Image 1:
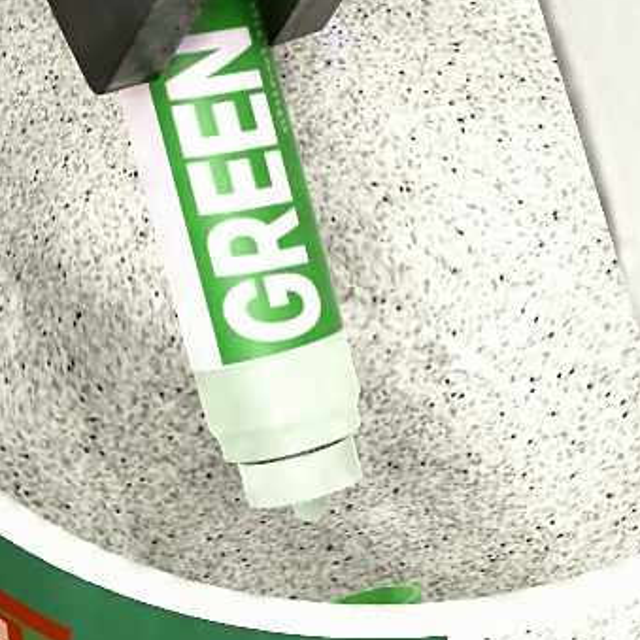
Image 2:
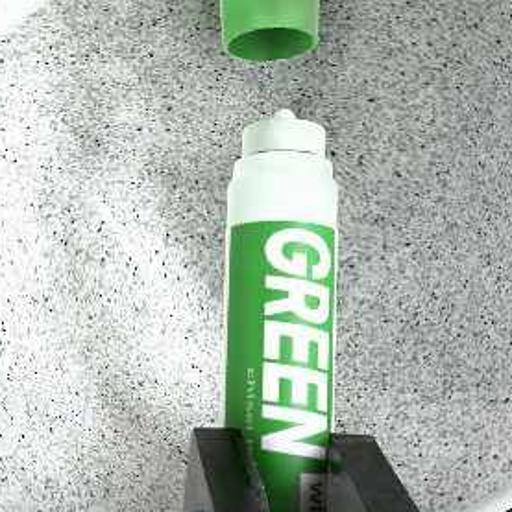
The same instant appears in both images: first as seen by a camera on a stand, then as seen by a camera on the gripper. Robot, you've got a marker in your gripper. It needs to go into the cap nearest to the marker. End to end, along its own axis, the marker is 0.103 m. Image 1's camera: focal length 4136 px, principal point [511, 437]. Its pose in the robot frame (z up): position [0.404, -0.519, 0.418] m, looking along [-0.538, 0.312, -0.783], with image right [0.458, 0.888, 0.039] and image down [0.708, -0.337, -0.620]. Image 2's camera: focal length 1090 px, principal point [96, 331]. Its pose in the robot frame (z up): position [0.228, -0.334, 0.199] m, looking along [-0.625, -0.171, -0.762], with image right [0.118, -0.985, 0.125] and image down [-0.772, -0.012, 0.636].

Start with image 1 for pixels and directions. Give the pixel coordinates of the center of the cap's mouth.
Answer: [355, 609]

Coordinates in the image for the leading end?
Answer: [314, 521]

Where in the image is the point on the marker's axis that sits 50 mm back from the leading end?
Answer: [202, 97]

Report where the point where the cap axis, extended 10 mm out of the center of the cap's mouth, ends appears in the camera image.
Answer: [329, 528]

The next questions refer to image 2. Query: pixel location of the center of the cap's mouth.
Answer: [270, 44]

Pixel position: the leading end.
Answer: [284, 109]

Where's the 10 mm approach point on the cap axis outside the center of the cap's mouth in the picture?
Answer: [272, 101]

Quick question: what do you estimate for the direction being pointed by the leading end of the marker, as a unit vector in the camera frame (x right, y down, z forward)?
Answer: [0.05, -0.99, 0.12]

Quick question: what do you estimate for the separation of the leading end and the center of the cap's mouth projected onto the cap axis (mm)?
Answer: 12 mm

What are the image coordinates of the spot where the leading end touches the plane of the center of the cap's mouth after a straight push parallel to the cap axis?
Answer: [281, 43]

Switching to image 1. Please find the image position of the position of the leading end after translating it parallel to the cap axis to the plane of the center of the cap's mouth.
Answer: [343, 615]

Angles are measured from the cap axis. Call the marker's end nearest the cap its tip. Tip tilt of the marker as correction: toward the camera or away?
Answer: As correction, the tip should be tilted 2° away from the camera.

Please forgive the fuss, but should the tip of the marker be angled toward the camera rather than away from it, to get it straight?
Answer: No

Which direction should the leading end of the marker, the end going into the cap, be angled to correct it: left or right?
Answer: right

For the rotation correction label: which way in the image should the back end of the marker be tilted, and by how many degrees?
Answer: Left, 3°

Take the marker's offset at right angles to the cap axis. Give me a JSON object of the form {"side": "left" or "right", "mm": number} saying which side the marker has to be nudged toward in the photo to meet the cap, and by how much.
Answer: {"side": "right", "mm": 1}

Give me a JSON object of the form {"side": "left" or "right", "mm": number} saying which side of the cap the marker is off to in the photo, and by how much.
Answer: {"side": "left", "mm": 1}

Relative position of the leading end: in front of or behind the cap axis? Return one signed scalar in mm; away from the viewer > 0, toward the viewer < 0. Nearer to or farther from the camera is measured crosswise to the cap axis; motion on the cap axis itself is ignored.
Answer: -1

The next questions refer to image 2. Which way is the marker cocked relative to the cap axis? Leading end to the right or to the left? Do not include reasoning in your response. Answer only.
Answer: right

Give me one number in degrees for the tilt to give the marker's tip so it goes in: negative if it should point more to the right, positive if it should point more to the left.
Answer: +3°
